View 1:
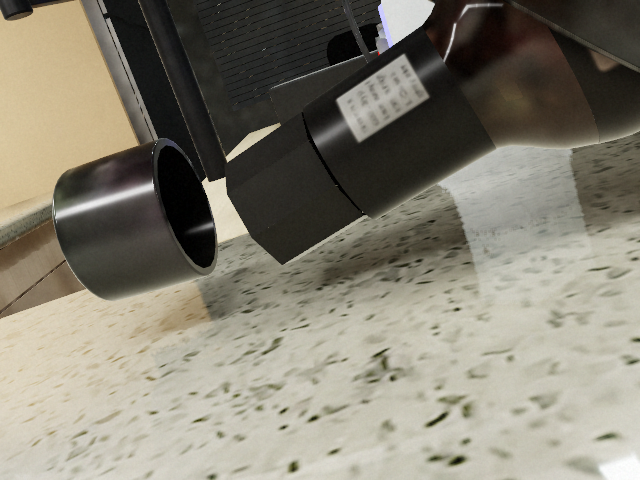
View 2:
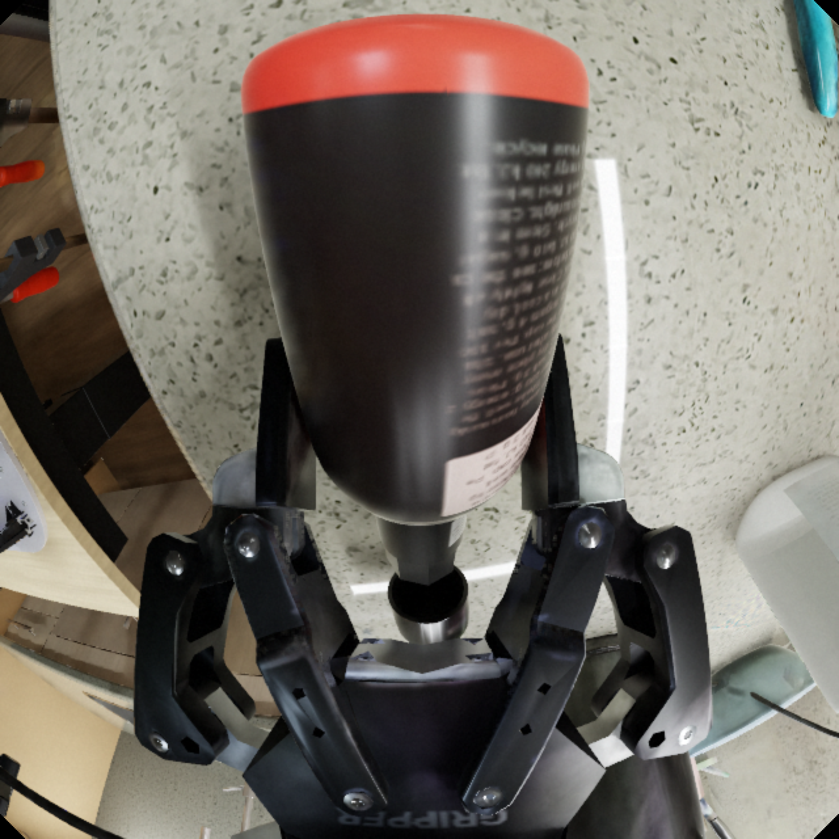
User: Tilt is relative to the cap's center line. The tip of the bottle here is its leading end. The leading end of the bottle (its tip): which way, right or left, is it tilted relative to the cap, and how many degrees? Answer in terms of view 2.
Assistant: Left, 3°

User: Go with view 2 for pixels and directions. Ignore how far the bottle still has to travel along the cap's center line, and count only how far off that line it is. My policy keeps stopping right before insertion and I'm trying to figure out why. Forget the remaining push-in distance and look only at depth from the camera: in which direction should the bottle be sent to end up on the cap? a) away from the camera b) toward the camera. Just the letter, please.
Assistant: b

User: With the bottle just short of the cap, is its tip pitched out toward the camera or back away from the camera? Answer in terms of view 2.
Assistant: Back away from the camera

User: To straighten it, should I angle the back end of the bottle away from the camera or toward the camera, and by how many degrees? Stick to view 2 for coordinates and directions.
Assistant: Away from the camera, 17 degrees
